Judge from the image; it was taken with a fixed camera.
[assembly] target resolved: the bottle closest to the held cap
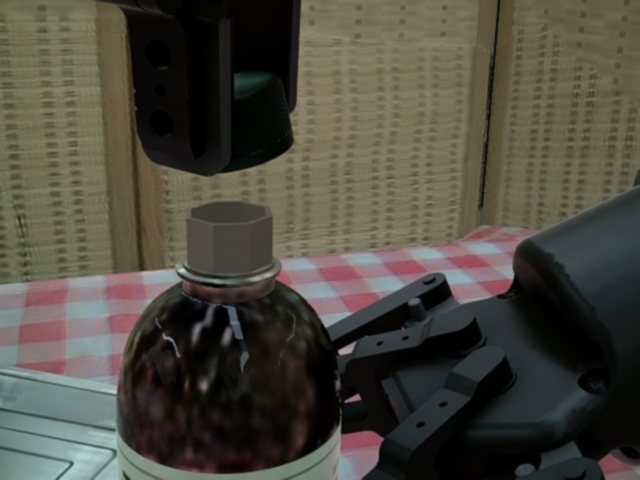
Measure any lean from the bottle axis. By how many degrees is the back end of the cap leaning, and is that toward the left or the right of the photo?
13°, toward the left.

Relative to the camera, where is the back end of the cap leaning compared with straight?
Toward the camera

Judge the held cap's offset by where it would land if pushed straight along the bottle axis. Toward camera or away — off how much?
2.0 mm toward the camera.

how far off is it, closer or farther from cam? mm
closer, 2.0 mm

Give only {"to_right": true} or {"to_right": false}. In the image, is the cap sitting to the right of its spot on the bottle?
{"to_right": true}

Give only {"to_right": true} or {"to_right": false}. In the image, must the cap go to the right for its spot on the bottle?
{"to_right": false}
